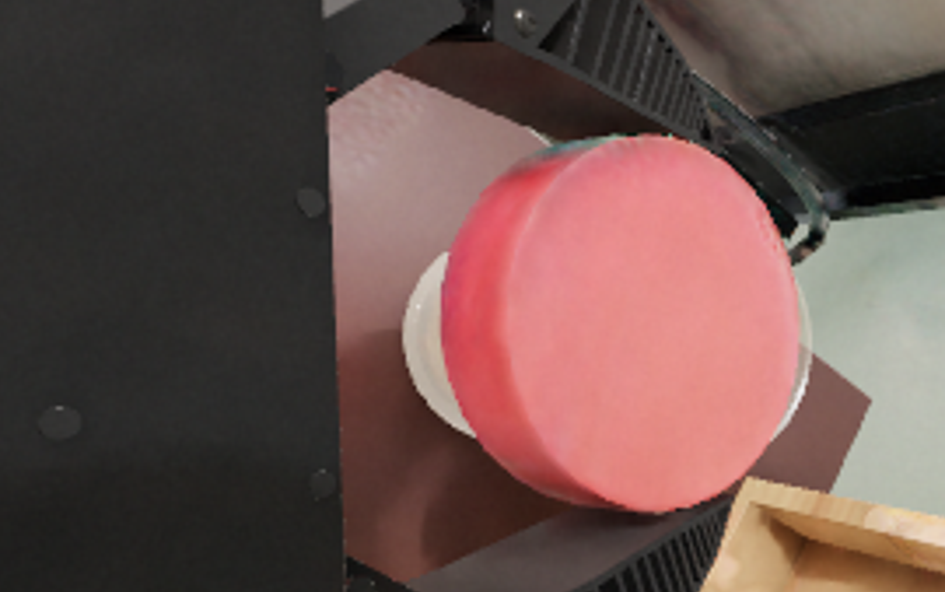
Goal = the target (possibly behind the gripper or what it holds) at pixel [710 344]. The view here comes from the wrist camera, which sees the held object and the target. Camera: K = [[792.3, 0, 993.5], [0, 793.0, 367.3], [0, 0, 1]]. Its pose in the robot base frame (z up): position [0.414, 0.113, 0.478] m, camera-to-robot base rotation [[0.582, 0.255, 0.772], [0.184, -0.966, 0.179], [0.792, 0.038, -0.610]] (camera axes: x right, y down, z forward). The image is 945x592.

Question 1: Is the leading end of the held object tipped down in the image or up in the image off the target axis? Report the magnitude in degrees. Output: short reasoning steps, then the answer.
Leading end at [626, 325]
10 mm back along its center line: [663, 325]
If it were straight, that would be at [652, 325]
The difference has a component of 0.9 px up in the image
At about 5.13 px/mm, that's 0.9 / 5.13 = 0.2 mm
Its back end leans asin(0.2 / 10) = 1° that way, so its leading end points down in the image
=> 1 degree down

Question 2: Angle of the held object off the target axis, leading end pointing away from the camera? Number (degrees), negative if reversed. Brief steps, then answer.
Leading end at [626, 325]
10 mm back along its center line: [663, 325]
If it were straight, that would be at [652, 325]
The difference has a component of 11.3 px away from the camera
At about 4.85 px/mm, that's 11.3 / 4.85 = 2.3 mm
Its back end leans asin(2.3 / 10) = 13° that way, so its leading end points towards the camera
=> -13

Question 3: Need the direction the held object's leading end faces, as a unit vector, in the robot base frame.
[-0.22, -0.08, -0.97]

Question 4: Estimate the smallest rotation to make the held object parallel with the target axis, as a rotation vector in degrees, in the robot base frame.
[5, -13, 0]

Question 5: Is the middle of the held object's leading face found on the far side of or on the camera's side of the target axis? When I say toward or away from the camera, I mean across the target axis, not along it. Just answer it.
Camera's side

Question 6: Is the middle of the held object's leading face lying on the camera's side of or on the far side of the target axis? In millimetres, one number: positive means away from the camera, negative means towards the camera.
-32.1

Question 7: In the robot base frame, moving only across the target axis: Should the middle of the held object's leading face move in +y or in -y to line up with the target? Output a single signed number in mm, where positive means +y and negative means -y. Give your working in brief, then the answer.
Move down in the image ≈ 3.7 mm, along [0.26, -0.96, 0.00]
Move away from the camera ≈ 32.1 mm, along [0.96, 0.26, 0.00]
y: 3.7 × -0.96 + 32.1 × 0.26 = 4.8 mm
=> 4.8

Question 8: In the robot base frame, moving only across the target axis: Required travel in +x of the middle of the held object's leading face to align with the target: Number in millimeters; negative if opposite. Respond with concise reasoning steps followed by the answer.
Move down in the image ≈ 3.7 mm, along [0.26, -0.96, 0.00]
Move away from the camera ≈ 32.1 mm, along [0.96, 0.26, 0.00]
x: 3.7 × 0.26 + 32.1 × 0.96 = 31.8 mm
=> 31.8
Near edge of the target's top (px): [576, 341]
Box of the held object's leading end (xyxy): [439, 141, 749, 505]
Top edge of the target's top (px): [711, 213]
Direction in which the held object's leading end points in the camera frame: [-0.91, -0.02, 0.41]
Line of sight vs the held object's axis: 41 degrees
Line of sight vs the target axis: 33 degrees
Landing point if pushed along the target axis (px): [578, 324]
